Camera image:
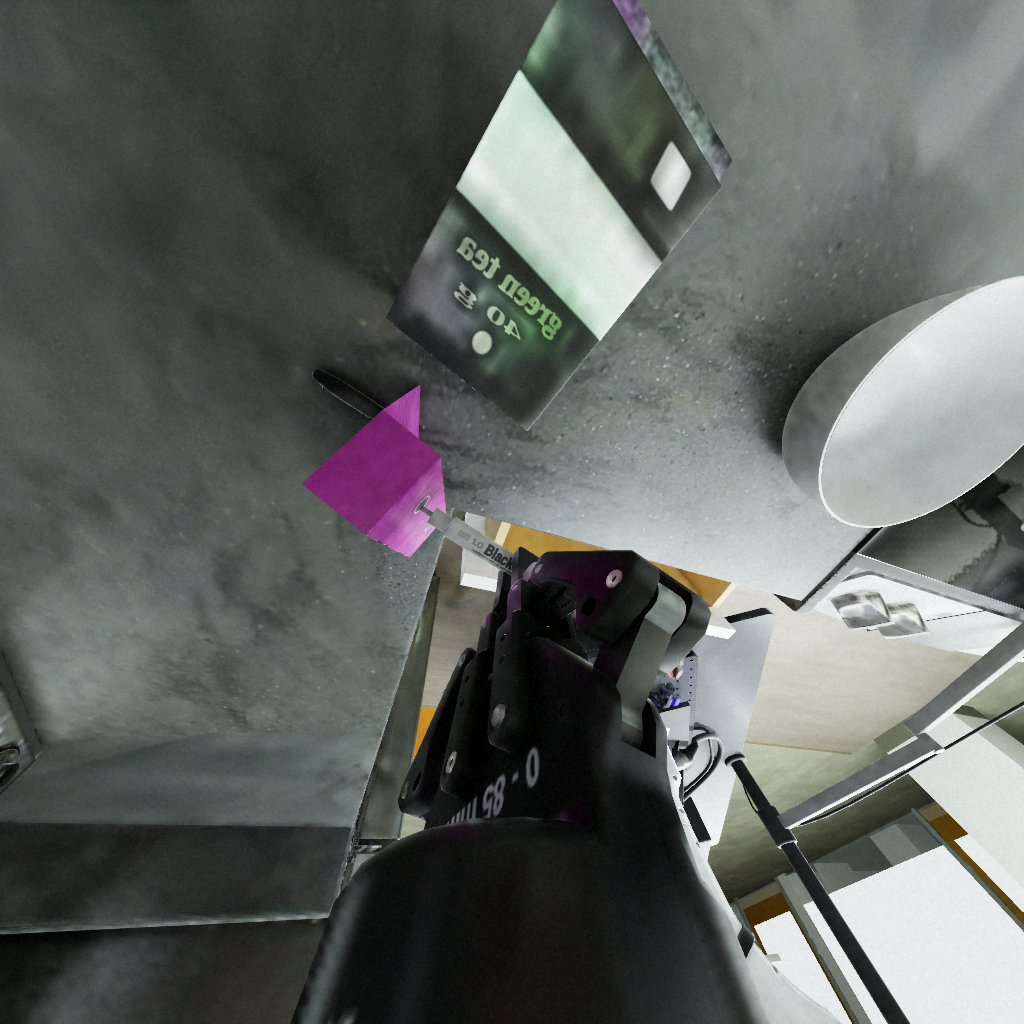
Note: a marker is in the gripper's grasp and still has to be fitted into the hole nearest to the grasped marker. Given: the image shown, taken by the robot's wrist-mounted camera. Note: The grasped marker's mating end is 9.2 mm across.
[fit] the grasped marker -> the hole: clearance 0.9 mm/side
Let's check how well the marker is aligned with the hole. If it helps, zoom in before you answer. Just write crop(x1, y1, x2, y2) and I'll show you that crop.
crop(380, 470, 480, 570)
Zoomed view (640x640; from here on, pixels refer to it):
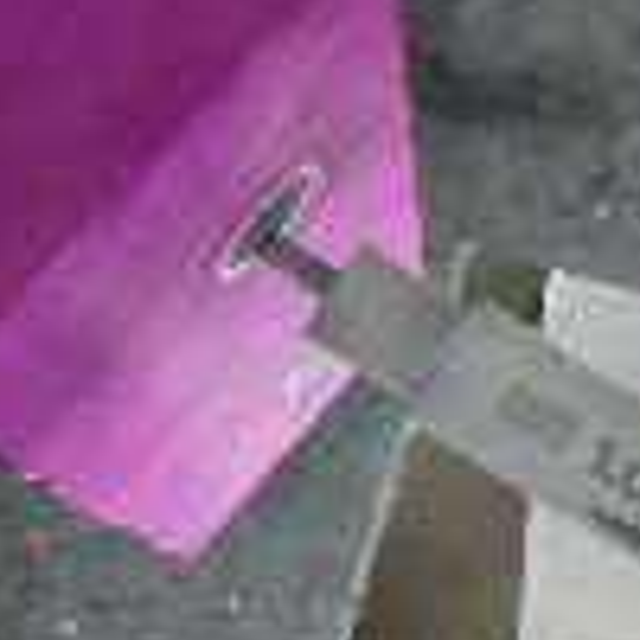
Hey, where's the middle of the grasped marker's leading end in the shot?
(258, 239)
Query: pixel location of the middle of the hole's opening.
(269, 221)
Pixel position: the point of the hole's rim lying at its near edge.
(258, 211)
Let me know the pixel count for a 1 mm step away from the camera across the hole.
2.6
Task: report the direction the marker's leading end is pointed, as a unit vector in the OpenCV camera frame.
[-0.82, -0.55, -0.19]
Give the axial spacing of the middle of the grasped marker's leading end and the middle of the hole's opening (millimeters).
2 mm
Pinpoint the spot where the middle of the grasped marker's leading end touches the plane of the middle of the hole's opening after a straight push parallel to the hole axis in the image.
(239, 223)
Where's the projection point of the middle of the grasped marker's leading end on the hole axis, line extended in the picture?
(288, 236)
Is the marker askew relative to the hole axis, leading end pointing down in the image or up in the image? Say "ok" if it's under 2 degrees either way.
Down
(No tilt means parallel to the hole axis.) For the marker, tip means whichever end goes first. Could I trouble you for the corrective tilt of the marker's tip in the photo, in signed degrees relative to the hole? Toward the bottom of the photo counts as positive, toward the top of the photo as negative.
-7°
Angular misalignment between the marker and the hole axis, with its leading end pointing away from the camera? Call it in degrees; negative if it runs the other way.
-9
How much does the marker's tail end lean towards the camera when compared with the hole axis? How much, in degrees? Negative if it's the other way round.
-9
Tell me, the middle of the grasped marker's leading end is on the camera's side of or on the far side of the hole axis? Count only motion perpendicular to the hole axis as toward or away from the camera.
Camera's side
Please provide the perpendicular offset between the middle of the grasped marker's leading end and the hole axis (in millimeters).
8 mm
